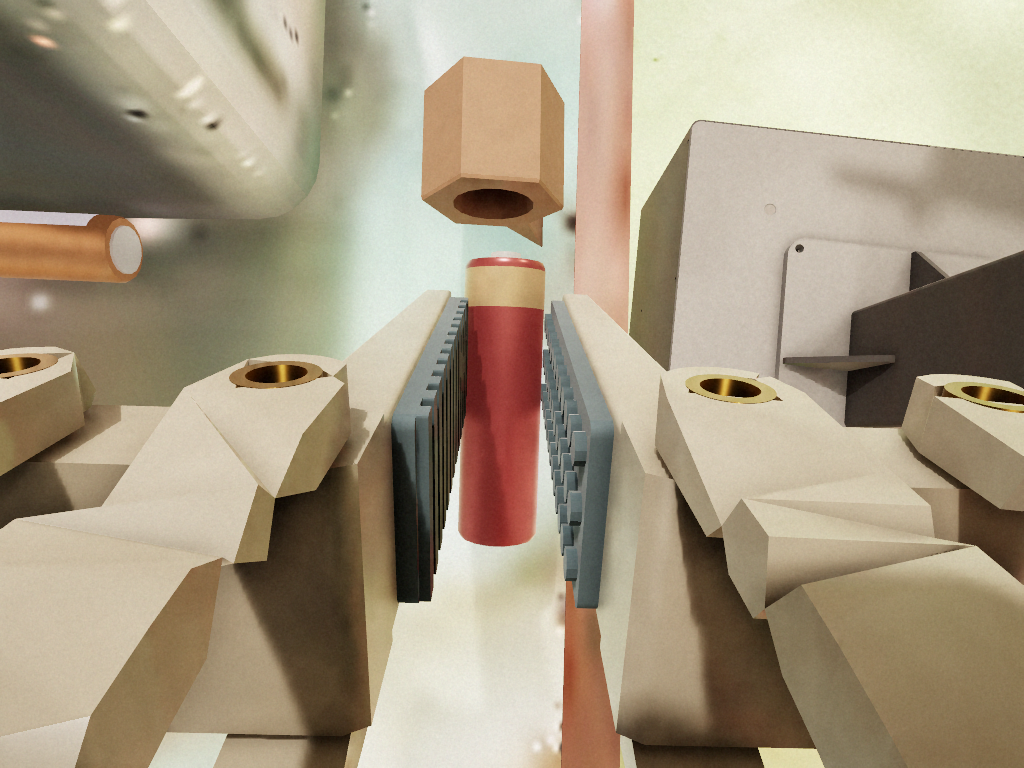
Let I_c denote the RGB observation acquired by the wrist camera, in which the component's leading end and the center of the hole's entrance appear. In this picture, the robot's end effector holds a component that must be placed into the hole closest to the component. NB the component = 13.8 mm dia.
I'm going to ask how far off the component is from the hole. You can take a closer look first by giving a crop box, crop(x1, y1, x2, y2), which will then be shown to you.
crop(300, 70, 770, 540)
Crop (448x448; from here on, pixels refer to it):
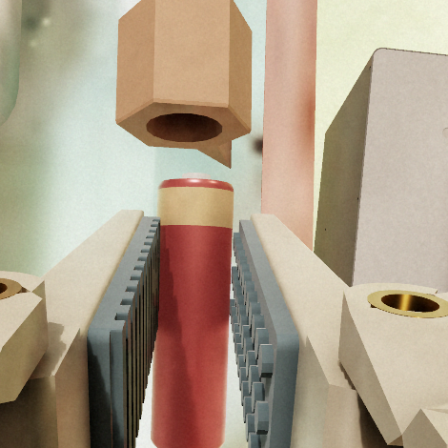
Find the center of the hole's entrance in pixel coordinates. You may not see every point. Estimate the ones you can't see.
(184, 128)
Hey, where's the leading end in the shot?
(196, 175)
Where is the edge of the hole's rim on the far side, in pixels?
(184, 142)
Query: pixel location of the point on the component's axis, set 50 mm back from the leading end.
(187, 445)
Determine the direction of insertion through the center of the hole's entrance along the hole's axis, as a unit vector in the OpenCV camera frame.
[0.02, -1.00, 0.09]
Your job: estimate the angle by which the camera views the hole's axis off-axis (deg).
69°
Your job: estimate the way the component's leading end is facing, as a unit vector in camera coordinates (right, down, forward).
[0.03, -1.00, -0.05]
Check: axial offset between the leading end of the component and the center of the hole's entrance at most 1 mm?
no
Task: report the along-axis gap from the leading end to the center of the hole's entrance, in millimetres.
10.7 mm
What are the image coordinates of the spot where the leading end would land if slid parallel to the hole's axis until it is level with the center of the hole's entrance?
(197, 118)
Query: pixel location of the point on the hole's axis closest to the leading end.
(183, 183)
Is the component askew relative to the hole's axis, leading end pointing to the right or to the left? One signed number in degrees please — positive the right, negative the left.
1
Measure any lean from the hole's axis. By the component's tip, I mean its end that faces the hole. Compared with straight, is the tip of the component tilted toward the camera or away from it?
The tip is tilted 8° toward the camera.
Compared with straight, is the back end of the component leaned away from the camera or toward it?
Away from the camera
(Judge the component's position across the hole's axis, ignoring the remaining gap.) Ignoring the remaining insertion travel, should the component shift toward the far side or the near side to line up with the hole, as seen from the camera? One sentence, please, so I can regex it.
It should shift toward the far side.
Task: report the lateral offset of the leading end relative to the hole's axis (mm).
5.9 mm
